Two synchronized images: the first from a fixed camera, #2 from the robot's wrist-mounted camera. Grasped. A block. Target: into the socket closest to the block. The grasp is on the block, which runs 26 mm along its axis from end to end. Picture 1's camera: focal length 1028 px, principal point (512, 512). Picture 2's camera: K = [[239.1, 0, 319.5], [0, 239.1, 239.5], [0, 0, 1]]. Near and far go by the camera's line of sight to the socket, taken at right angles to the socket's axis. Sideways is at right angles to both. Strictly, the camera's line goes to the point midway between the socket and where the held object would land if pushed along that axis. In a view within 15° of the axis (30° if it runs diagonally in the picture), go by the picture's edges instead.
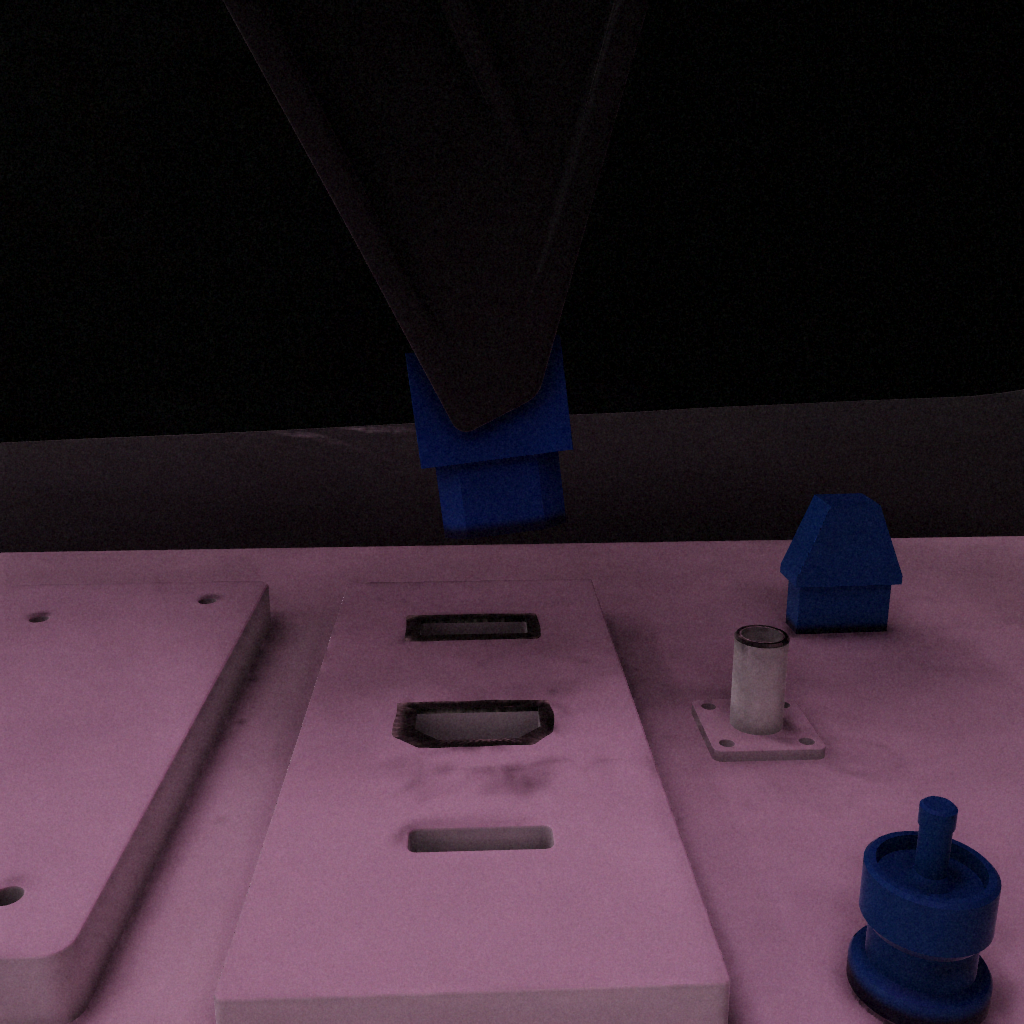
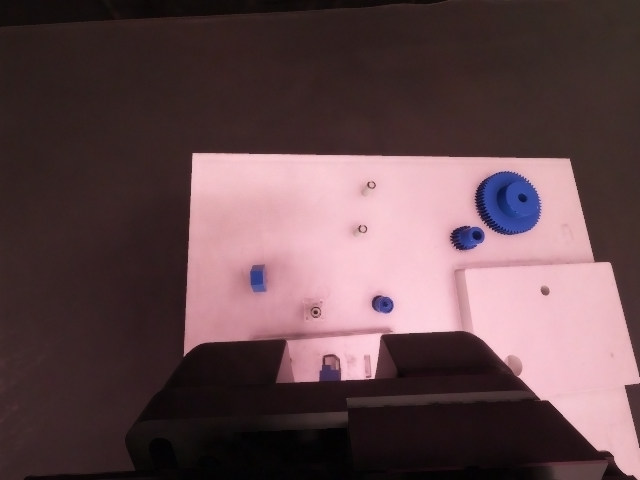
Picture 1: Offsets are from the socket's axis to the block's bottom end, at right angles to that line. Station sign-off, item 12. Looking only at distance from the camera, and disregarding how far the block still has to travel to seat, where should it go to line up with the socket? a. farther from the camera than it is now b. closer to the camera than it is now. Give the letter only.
b

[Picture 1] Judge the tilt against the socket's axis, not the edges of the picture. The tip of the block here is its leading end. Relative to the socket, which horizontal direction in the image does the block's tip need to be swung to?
Left

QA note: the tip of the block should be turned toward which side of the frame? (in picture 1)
Left

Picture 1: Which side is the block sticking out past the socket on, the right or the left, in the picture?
right

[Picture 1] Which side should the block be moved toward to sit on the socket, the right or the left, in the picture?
left

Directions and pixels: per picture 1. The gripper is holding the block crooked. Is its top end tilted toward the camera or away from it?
away

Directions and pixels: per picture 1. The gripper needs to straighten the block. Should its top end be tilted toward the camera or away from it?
toward
